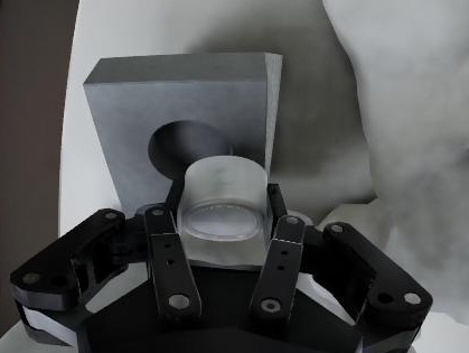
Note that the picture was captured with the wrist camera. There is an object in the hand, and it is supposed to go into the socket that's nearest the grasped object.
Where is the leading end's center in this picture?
(226, 180)

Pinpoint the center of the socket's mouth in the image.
(190, 155)

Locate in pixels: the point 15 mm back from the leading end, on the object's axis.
(225, 204)

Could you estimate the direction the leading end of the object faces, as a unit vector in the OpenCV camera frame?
[0.05, -0.73, 0.68]

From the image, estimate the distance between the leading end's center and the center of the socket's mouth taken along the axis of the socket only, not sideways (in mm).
5.7

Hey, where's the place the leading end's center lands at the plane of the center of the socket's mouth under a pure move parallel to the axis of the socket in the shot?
(226, 173)

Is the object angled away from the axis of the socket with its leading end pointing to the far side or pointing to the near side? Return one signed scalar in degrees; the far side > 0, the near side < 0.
-9

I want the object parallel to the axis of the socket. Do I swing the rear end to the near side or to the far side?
near side

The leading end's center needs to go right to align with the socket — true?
no

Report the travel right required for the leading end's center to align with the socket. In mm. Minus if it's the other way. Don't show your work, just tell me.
-20.5

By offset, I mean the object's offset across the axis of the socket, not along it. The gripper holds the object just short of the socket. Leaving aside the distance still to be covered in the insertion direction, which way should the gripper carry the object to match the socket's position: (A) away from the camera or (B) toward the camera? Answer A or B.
B

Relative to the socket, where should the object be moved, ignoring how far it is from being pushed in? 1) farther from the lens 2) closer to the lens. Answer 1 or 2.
2

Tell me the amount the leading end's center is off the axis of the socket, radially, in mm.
23.0
